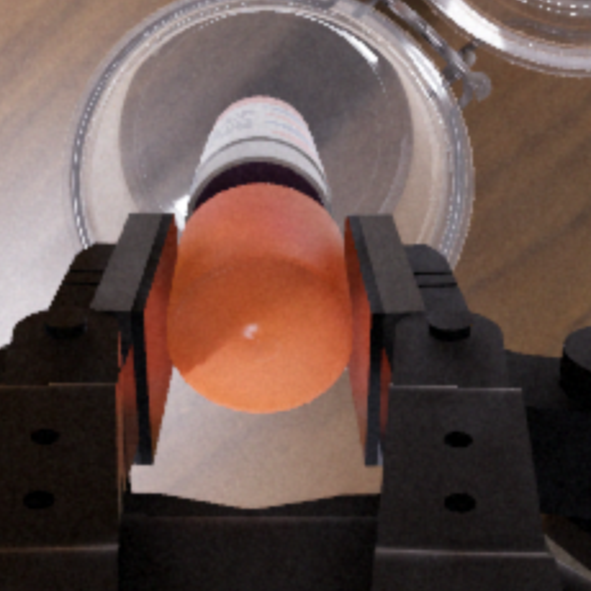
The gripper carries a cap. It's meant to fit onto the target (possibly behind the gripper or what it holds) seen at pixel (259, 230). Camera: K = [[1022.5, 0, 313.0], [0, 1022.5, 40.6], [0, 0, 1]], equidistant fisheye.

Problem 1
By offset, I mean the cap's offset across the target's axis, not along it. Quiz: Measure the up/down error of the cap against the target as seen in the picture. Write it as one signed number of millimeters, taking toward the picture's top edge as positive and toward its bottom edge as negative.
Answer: -3.9 mm
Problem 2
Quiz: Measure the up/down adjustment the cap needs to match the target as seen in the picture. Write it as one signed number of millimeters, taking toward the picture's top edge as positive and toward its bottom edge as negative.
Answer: +3.9 mm
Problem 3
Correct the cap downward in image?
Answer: No
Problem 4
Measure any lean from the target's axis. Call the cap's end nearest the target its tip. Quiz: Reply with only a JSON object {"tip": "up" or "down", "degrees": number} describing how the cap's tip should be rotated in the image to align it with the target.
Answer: {"tip": "down", "degrees": 13}
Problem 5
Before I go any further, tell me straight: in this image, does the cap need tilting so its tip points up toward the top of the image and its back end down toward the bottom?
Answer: No
